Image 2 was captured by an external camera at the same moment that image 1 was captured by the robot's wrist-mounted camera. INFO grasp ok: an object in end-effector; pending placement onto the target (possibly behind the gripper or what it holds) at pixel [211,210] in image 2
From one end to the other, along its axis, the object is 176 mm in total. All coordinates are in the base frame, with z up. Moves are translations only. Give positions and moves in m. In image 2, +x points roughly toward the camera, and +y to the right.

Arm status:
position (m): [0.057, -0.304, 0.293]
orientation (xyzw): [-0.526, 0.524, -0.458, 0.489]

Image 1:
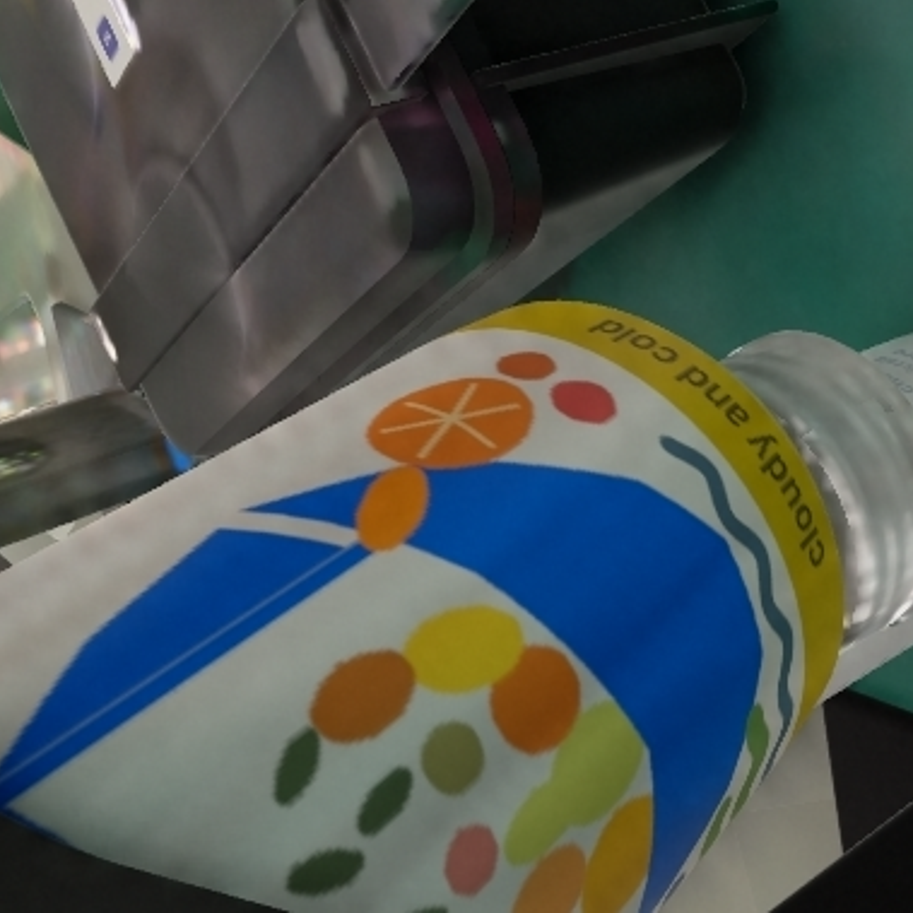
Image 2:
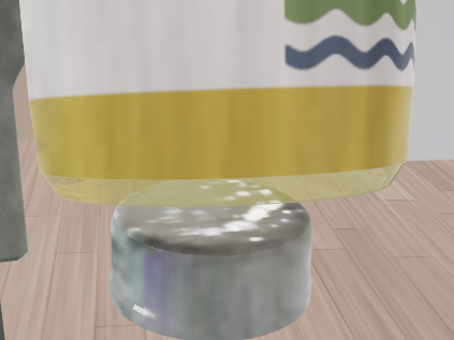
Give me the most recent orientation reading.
[-0.526, 0.524, -0.458, 0.489]
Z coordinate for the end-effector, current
0.293 m
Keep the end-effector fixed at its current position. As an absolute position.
[0.057, -0.304, 0.293]
